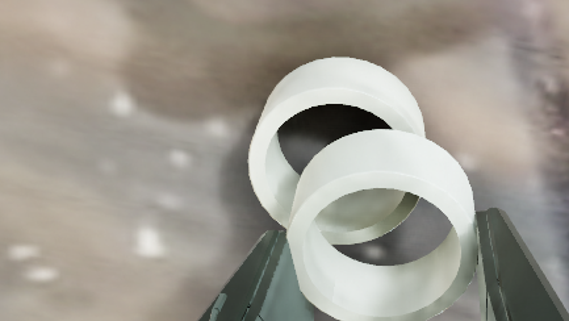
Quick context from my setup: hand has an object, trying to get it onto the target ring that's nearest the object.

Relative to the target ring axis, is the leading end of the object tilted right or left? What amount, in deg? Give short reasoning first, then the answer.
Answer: Leading end at (384, 207)
10 mm back along its center line: (382, 257)
If it were straight, that would be at (383, 253)
The difference has a component of 0.3 px left
At about 9.24 px/mm, that's 0.3 / 9.24 = 0.0 mm
Its rear end leans asin(0.0 / 10) = 0° that way
Answer: 0°
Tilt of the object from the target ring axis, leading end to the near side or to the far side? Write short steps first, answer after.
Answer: If it were straight, the object would be seen about 29° from end-on
It's seen about 32° from end-on
Its rear end leans 32 - 29 = 3° to the far side, so its leading end points to the near side
Answer: near side
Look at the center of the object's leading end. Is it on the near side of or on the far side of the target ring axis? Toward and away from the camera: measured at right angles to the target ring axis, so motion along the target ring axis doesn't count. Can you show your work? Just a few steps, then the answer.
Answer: Leading end at (384, 207), target ring at (337, 170)
Gap along the axis ≈ 2.6 mm
Pushed straight on, it lands at (385, 197)
Its miss has a component of 22.0 px to the far side
Scale that way ≈ 7.33 px/mm
Offset = 22.0 / 7.33 = 3.0 mm
Answer: far side
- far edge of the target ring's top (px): (332, 246)
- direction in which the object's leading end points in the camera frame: [-0.04, -0.53, 0.85]
